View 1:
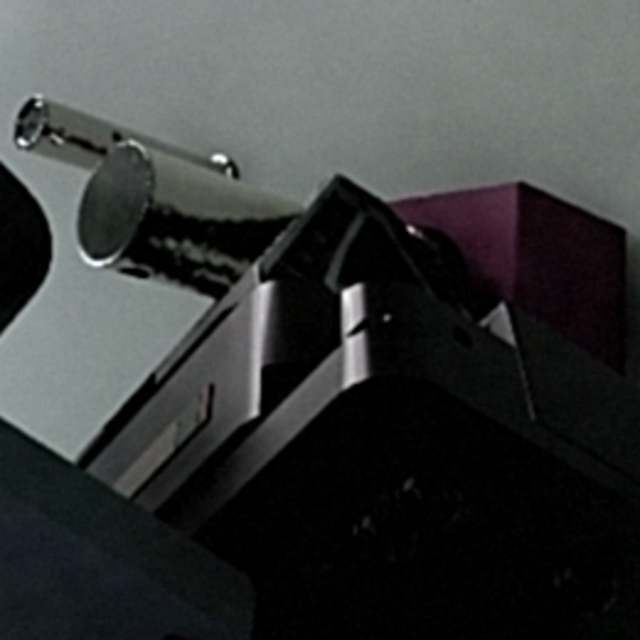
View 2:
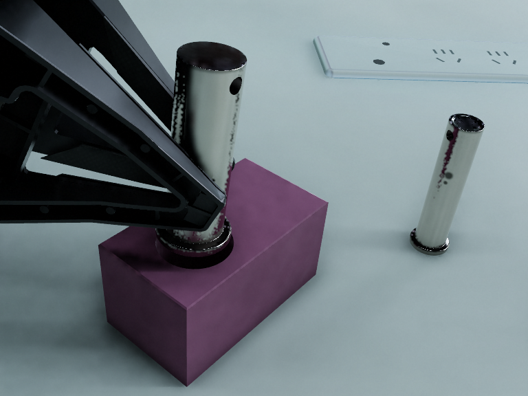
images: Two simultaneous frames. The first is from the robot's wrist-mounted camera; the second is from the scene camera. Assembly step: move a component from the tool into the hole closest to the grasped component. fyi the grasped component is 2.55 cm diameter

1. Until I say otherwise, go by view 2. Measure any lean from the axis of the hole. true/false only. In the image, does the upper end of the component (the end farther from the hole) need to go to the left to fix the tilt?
true
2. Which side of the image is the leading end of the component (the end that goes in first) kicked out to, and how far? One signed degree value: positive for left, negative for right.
4.4°
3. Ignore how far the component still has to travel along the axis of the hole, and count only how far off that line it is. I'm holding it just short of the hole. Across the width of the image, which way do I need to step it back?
To the right.
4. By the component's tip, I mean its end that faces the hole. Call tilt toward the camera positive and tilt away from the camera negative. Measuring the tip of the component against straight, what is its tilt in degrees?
+1.6°
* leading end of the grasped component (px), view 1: (399, 295)
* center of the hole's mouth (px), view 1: (411, 295)
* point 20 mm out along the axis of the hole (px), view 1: (341, 273)
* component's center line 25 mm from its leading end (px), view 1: (301, 263)
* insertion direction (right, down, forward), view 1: [0.67, 0.27, 0.69]
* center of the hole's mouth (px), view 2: (195, 241)
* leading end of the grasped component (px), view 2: (193, 232)
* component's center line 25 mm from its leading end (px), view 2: (199, 172)
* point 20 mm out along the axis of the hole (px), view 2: (195, 195)
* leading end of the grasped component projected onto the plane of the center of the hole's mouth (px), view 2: (193, 241)
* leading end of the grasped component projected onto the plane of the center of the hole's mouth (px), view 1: (412, 298)
